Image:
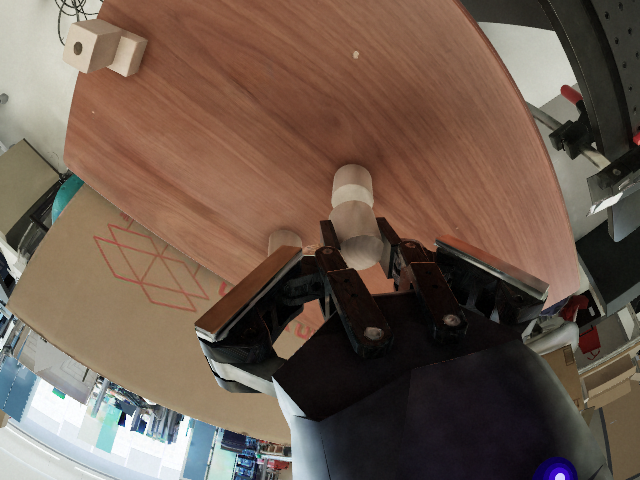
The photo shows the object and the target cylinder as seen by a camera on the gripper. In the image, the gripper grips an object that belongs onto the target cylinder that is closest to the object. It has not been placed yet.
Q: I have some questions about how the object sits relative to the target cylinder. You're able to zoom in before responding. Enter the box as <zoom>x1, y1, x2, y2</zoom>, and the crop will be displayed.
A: <zoom>290, 160, 400, 270</zoom>
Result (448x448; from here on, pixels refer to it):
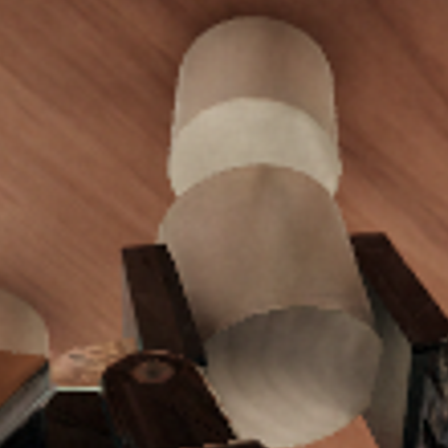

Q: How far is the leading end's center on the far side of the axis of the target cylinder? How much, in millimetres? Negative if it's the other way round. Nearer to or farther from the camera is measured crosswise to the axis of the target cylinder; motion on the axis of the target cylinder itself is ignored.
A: -1.9

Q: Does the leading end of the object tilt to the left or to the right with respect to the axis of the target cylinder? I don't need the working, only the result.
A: Left

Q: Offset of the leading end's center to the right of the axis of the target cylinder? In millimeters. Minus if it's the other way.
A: -0.5
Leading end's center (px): [249, 238]
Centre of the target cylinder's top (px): [254, 172]
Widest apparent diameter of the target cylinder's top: 172 px
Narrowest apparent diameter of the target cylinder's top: 140 px
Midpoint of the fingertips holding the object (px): [251, 297]
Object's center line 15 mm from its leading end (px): [267, 305]
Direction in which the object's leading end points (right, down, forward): [-0.09, -0.70, 0.71]
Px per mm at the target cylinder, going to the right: 6.0
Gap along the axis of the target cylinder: 19.9 mm
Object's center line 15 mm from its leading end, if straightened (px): [248, 304]
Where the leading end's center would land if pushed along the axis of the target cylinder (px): [251, 163]
